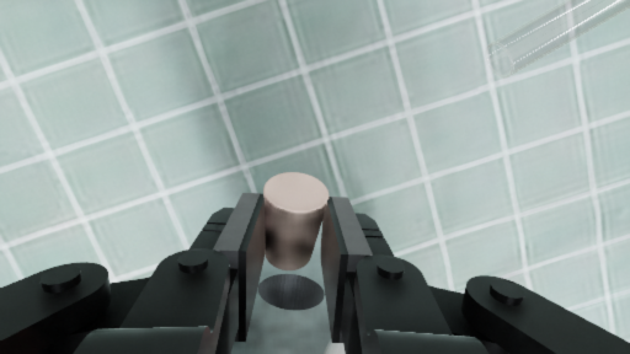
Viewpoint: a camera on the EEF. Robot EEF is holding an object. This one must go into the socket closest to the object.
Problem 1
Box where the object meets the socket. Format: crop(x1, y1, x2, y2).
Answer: crop(170, 110, 410, 350)
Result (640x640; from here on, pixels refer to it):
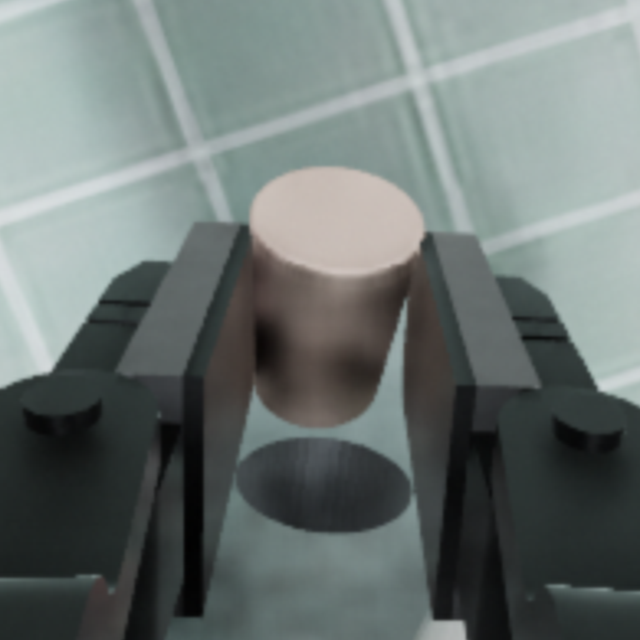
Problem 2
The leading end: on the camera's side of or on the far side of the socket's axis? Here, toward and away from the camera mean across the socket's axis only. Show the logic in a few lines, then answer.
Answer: Leading end at [315, 380], socket at [324, 480]
Gap along the axis ≈ 9.8 mm
Pushed straight in, it lands at [306, 449]
Its miss has a component of 28.7 px away from the camera
Scale that way ≈ 4.13 px/mm
Offset = 28.7 / 4.13 = 6.9 mm
Answer: Far side
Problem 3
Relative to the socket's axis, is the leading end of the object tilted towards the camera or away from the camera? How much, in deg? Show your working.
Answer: If it were straight, the object would be seen about 65° from end-on
It's seen about 42° from end-on
Its back end leans 65 - 42 = 23° towards the camera, so its leading end points away from the camera
Answer: Away, 23 deg
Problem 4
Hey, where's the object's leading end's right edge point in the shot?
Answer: [378, 388]
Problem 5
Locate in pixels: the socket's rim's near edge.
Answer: [319, 532]
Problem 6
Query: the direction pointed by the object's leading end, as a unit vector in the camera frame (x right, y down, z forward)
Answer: [-0.14, 0.81, 0.58]
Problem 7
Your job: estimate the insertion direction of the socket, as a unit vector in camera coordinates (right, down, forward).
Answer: [-0.13, 0.97, 0.20]
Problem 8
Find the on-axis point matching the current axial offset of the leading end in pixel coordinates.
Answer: [334, 407]
